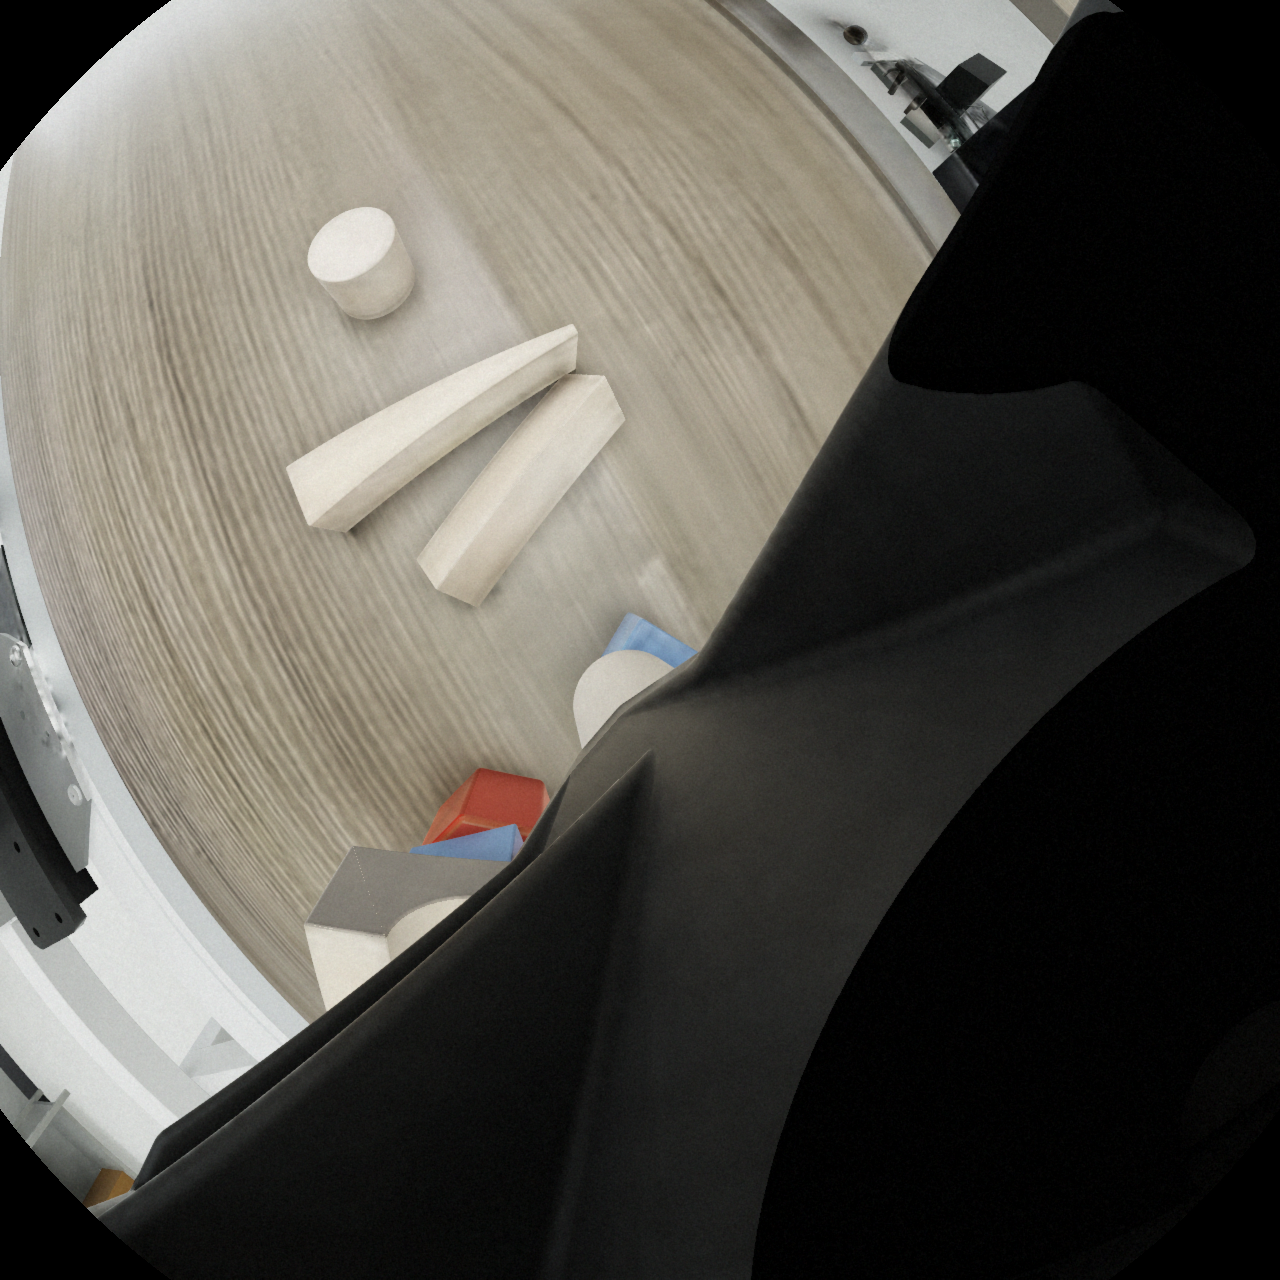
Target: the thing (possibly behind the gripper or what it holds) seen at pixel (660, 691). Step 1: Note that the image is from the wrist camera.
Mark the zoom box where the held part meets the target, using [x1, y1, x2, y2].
[440, 510, 780, 850]
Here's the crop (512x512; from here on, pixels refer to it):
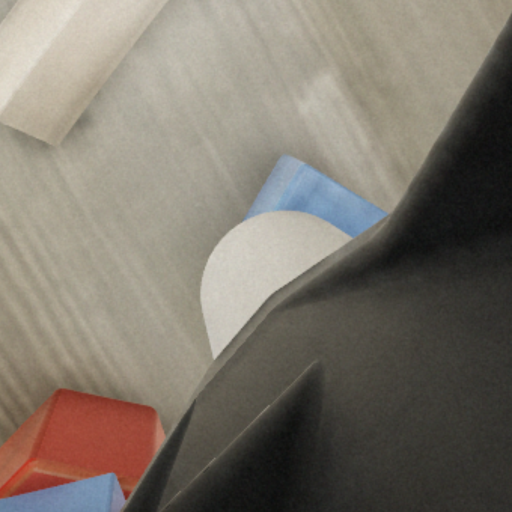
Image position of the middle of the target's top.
(331, 273)
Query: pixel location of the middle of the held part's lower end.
(283, 292)
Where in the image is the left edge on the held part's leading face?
(200, 295)
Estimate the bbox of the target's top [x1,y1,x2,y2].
[219, 161, 439, 377]
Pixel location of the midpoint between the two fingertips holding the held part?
(369, 404)
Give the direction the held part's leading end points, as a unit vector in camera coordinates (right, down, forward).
[-0.17, -0.10, 0.98]
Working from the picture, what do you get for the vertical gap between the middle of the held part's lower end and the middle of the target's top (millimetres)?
2.1 mm
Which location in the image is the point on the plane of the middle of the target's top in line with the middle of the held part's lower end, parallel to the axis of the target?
(282, 290)
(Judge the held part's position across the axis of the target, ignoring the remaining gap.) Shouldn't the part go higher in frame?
Yes
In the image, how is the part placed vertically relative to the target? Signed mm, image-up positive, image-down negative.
-2.8 mm
